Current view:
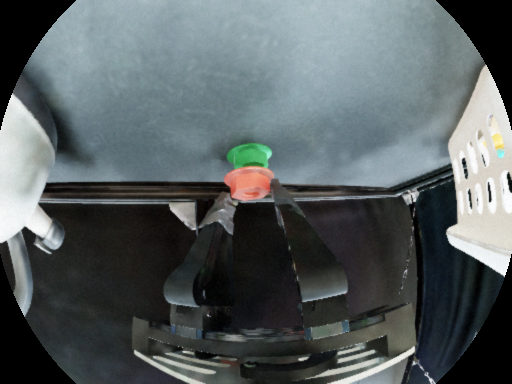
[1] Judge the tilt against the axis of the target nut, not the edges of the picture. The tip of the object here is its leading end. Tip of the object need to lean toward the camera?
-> Yes

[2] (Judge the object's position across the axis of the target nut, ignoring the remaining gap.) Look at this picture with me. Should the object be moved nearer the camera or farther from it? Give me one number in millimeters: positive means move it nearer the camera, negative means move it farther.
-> -6.5 mm

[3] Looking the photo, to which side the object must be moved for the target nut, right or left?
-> Right

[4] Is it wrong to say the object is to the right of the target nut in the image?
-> Yes

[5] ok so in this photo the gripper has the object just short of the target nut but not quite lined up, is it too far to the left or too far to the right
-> too far to the left
